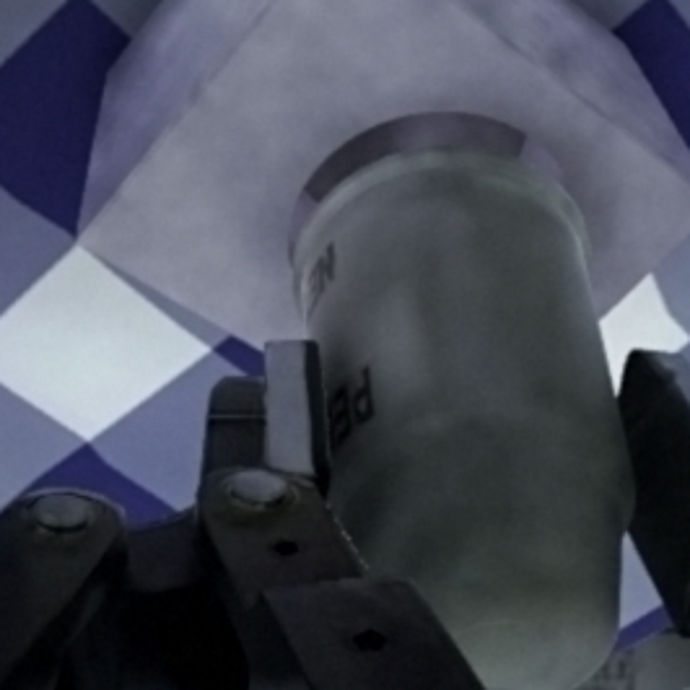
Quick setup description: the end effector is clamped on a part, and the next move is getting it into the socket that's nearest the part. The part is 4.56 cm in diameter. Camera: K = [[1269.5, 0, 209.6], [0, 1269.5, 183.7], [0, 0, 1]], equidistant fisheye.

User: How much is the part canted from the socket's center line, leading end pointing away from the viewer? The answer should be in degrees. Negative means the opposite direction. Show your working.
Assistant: Leading end at [441, 270]
50 mm back along its center line: [478, 521]
If it were straight, that would be at [494, 507]
The difference has a component of 11.3 px away from the viewer
At about 5.48 px/mm, that's 11.3 / 5.48 = 2.1 mm
Its back end leans asin(2.1 / 50) = 2° that way, so its leading end points toward the viewer
Answer: -2
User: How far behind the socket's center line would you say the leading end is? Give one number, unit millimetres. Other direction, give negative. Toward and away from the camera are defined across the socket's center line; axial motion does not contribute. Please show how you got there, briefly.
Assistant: Leading end at [441, 270], socket at [433, 240]
Gap along the axis ≈ 14.5 mm
Pushed straight in, it lands at [429, 218]
Its miss has a component of 22.3 px toward the viewer
Scale that way ≈ 5.08 px/mm
Offset = 22.3 / 5.08 = 4.4 mm
Answer: -4.4
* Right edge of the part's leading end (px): [587, 239]
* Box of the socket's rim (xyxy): [288, 112, 575, 353]
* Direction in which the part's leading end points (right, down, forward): [0.05, -0.56, 0.82]
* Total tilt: 4 deg
